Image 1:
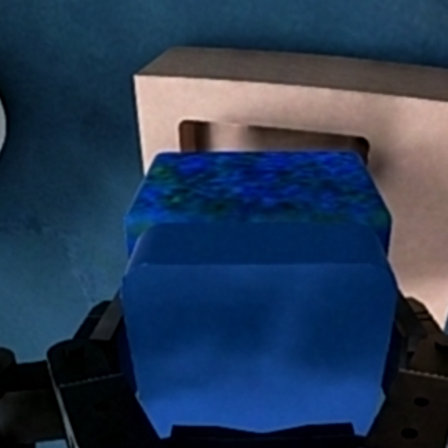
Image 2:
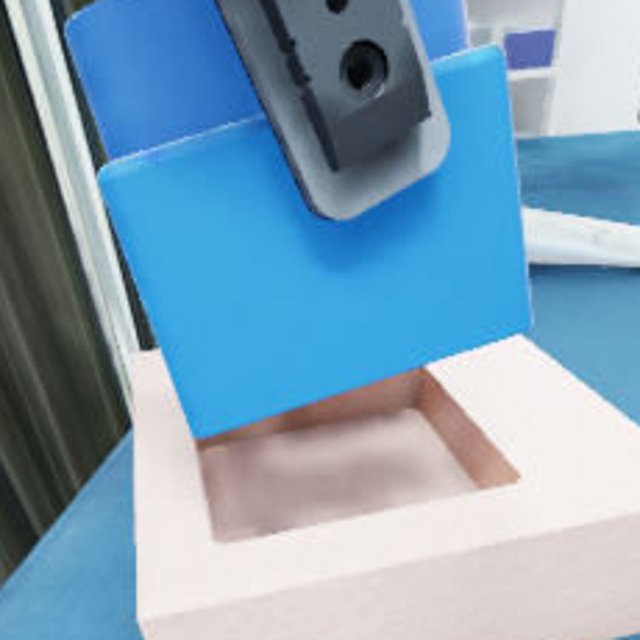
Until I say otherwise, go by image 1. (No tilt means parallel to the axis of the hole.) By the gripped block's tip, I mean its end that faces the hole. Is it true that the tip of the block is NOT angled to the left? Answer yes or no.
no

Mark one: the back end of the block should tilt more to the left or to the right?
left

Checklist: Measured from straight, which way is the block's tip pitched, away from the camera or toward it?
The tip is pitched 11° away from the camera.

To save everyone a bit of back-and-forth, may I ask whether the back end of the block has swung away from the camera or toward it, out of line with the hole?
Toward

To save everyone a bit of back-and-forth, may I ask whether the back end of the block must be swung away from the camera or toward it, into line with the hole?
Away
